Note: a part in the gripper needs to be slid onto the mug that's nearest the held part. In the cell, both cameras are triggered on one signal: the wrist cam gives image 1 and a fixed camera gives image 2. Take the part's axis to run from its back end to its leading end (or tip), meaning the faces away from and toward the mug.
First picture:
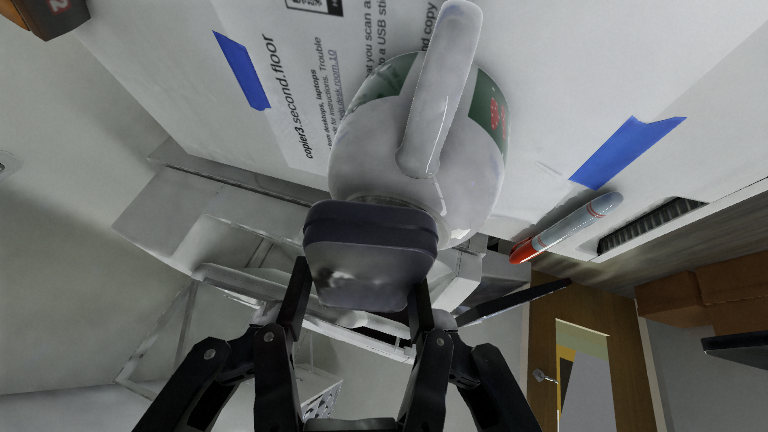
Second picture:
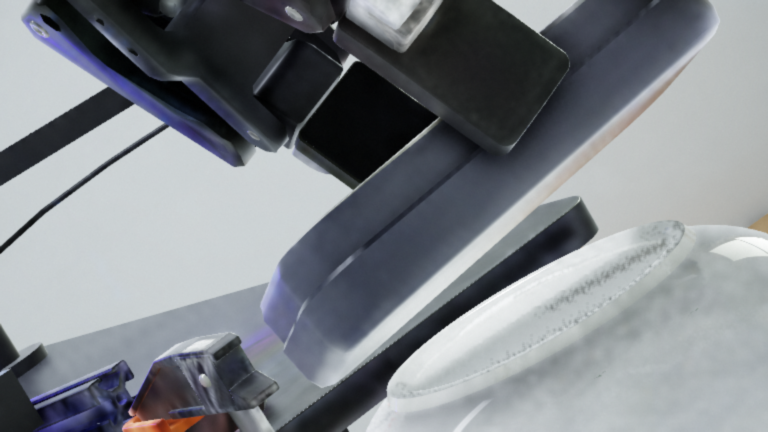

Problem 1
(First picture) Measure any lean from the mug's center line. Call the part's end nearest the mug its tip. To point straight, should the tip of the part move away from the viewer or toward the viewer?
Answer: toward
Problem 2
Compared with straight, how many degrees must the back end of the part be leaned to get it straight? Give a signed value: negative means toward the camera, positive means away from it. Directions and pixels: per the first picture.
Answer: +9°
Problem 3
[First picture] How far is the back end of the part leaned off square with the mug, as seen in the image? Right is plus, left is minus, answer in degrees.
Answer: 15°
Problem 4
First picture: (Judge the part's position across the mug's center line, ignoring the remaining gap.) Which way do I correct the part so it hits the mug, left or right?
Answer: right
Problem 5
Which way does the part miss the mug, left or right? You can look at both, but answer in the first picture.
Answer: left
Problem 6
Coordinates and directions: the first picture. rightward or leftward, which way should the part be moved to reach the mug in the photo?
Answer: rightward
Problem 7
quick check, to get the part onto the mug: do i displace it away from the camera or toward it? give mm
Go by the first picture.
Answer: toward the camera, 4.3 mm
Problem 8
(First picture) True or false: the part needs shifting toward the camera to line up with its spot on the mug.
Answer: True
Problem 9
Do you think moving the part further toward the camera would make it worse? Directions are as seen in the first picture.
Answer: No
